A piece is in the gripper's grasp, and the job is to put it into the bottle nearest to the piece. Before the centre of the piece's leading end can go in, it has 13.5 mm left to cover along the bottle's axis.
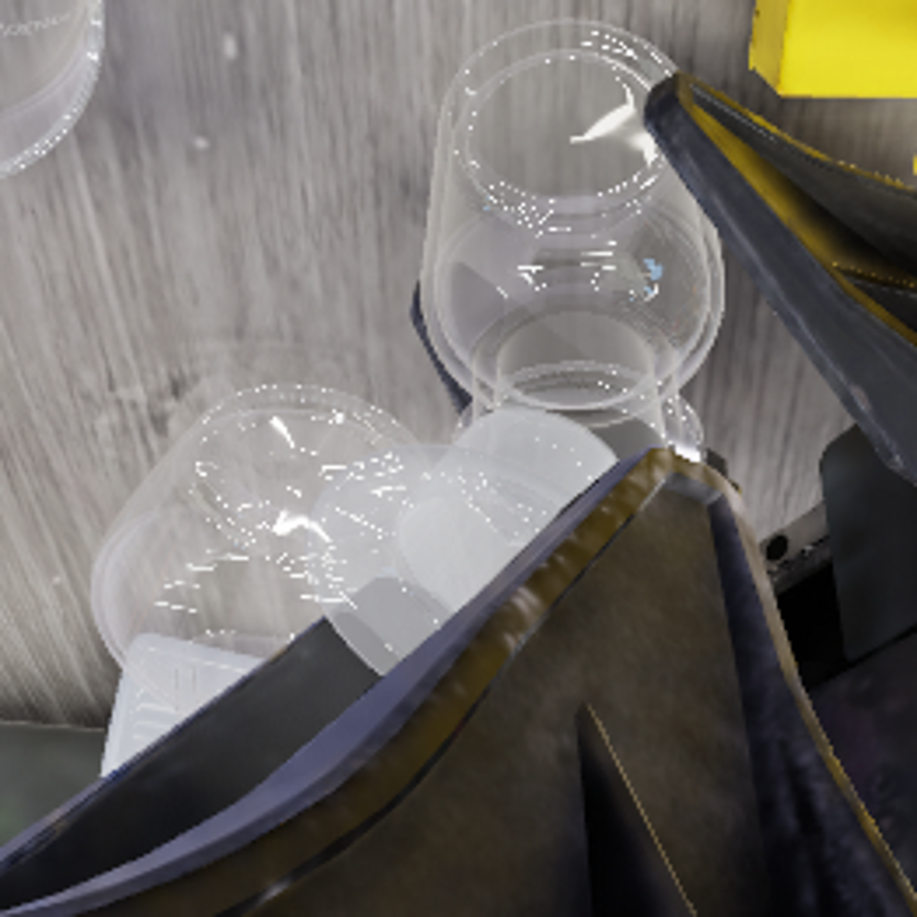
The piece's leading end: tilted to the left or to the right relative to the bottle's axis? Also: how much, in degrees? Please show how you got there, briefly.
Leading end at (542, 483)
10 mm back along its center line: (511, 537)
If it were straight, that would be at (542, 551)
The difference has a component of 30.9 px to the left
At about 9.17 px/mm, that's 30.9 / 9.17 = 3.4 mm
Its tail end leans asin(3.4 / 10) = 20° that way, so its leading end points to the right
Answer: 20° right
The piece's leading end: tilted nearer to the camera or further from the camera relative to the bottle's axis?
further
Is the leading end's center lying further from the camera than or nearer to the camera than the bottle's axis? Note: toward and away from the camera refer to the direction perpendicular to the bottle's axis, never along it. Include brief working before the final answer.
Leading end at (542, 483), bottle at (577, 470)
Gap along the axis ≈ 13.5 mm
Pushed straight in, it lands at (541, 399)
Its miss has a component of 71.4 px nearer to the camera
Scale that way ≈ 5.24 px/mm
Offset = 71.4 / 5.24 = 13.6 mm
Answer: nearer
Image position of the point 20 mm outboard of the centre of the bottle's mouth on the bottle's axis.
(581, 595)
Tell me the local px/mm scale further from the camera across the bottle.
4.9
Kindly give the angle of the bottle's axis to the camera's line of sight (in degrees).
50
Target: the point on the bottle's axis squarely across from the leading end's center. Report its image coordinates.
(580, 552)
